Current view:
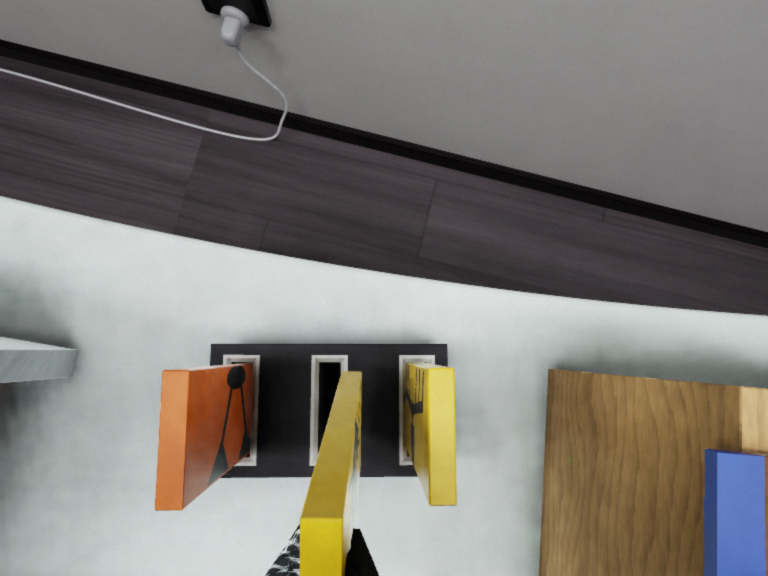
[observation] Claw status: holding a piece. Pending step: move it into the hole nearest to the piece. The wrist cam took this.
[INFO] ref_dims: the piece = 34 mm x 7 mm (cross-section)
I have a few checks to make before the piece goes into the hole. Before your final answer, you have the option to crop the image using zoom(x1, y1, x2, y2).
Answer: zoom(170, 236, 510, 576)
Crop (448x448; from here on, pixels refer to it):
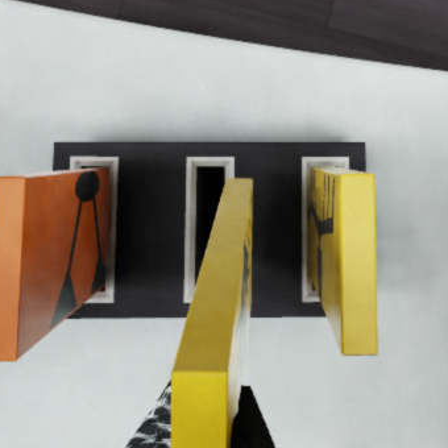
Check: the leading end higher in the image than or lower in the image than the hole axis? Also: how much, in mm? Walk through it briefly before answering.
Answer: Leading end at [238, 240], hole at [209, 228]
Gap along the axis ≈ 17.0 mm
Pushed straight in, it lands at [240, 233]
Its miss has a component of 4.6 px toward the bottom of the picture
Scale that way ≈ 3.52 px/mm
Offset = 4.6 / 3.52 = 1.3 mm
Answer: lower, 1.3 mm
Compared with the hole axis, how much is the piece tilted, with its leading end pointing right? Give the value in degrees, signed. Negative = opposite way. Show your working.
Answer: Leading end at [238, 240]
50 mm back along its center line: [224, 334]
If it were straight, that would be at [229, 276]
The difference has a component of 5.0 px left
At about 5.31 px/mm, that's 5.0 / 5.31 = 0.9 mm
Its rear end leans asin(0.9 / 50) = 1° that way, so its leading end points right
Answer: 1
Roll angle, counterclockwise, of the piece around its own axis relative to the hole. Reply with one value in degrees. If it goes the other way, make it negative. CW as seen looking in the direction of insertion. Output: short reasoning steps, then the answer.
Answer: Across its leading end, its midline runs from [225, 240] to [251, 241]
Matched to the hole, that would run from [225, 241] to [251, 240]
So it's rolled about 1° clockwise
Answer: -1
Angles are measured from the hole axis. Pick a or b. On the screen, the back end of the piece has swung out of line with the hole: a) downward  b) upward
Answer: a
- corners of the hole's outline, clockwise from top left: [192, 163], [227, 162], [227, 295], [190, 296]
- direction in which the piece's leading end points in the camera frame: [-0.01, -0.09, 1.00]
